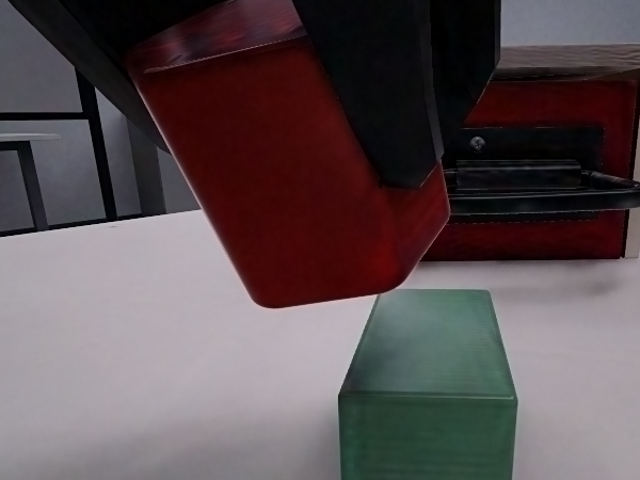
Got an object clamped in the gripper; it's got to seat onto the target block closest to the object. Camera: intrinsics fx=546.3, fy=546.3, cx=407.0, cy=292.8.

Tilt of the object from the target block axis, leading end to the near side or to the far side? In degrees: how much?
far side, 23°

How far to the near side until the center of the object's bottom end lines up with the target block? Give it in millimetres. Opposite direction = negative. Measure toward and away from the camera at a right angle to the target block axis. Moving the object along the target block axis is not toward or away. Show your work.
Leading end at [339, 240], target block at [431, 328]
Gap along the axis ≈ 21.0 mm
Pushed straight on, it lands at [345, 340]
Its miss has a component of 9.5 px to the near side
Scale that way ≈ 1.79 px/mm
Offset = 9.5 / 1.79 = 5.3 mm
So: -5.3

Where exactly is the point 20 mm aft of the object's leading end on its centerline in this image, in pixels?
[305, 146]

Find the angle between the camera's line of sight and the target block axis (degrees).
68°

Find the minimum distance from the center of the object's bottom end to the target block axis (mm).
19.0 mm
